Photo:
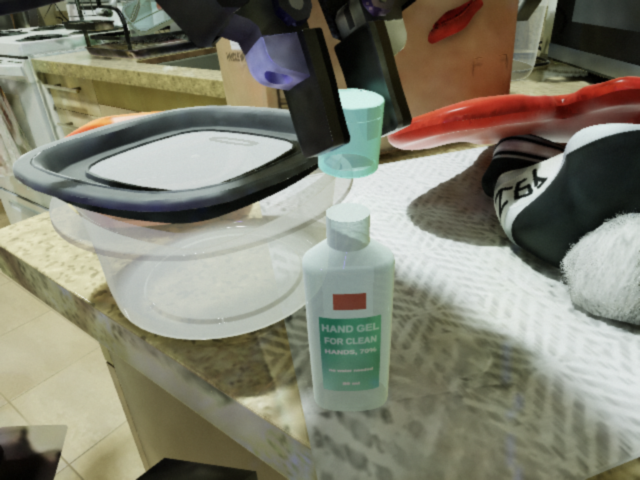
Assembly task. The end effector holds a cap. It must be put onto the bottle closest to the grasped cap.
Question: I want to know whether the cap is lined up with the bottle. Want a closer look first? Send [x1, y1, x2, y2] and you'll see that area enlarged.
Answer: [230, 50, 430, 250]
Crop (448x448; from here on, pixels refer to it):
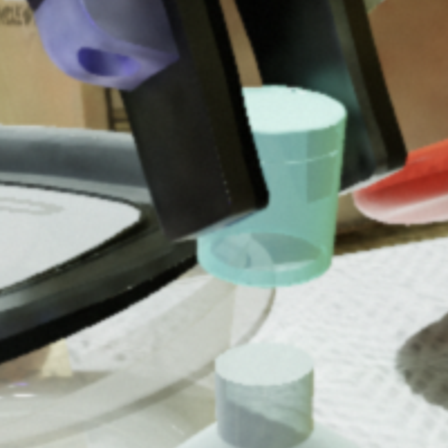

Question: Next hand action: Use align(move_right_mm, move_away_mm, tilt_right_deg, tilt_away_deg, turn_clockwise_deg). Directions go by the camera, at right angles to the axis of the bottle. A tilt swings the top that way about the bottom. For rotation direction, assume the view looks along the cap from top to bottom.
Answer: align(-0.5, -0.1, -4, 6, 0)

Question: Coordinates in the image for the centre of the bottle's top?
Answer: (263, 363)

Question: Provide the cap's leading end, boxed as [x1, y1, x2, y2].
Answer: [197, 230, 332, 289]

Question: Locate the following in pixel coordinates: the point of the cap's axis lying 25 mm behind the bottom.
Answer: (272, 110)

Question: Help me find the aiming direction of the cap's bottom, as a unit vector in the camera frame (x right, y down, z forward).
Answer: [-0.01, 0.82, 0.57]

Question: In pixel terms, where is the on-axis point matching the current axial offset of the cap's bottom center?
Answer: (261, 258)

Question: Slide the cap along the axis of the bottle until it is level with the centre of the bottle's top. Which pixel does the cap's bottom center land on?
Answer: (266, 363)
